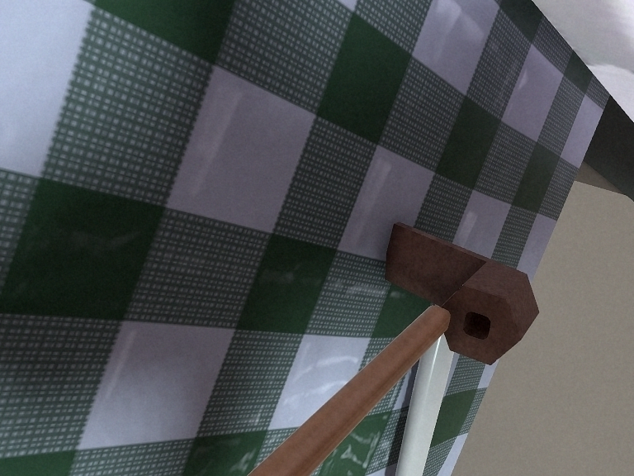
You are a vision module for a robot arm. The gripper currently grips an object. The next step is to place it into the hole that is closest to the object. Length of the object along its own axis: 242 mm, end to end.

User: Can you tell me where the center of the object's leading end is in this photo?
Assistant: [439, 316]

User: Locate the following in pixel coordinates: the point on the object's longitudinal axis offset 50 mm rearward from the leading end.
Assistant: [343, 411]

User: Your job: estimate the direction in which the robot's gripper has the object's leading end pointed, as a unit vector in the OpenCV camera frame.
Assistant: [0.52, -0.26, 0.81]

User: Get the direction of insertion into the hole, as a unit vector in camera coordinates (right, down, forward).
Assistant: [0.52, -0.26, 0.81]

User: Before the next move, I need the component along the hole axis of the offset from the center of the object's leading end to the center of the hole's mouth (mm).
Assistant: 5.6 mm

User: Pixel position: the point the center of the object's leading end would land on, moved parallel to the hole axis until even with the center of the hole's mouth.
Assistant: [447, 308]
